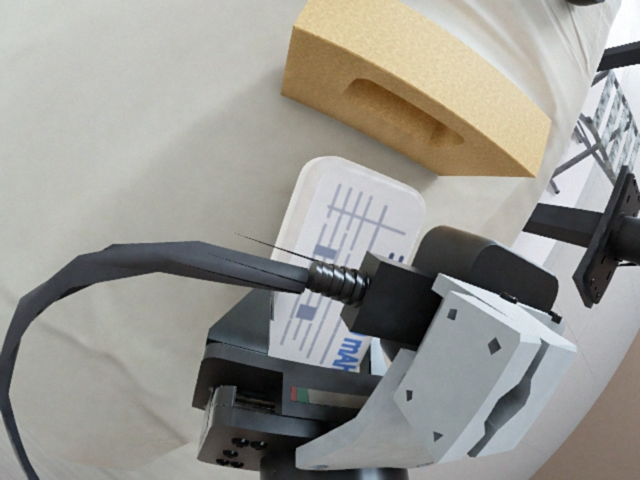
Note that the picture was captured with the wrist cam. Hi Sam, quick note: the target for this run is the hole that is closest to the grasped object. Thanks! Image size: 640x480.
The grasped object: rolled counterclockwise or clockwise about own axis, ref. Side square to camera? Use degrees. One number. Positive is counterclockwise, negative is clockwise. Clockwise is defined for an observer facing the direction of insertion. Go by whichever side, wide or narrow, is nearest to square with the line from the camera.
-19
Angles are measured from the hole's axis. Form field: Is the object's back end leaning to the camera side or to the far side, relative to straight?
The back end leans 5° to the far side.
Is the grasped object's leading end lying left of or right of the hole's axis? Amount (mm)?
4 mm left
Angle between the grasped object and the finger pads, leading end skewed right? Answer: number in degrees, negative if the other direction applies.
-1
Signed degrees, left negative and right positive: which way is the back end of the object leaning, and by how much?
+3°
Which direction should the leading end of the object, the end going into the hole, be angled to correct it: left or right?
right
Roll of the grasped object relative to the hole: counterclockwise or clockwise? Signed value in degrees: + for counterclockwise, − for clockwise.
-2
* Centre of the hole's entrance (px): [403, 116]
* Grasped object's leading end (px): [370, 171]
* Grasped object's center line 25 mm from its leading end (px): [354, 214]
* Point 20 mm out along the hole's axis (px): [390, 147]
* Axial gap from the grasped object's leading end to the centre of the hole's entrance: 37 mm
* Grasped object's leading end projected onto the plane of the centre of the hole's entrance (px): [395, 112]
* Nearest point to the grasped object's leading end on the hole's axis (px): [378, 175]
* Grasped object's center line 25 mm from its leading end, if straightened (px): [352, 213]
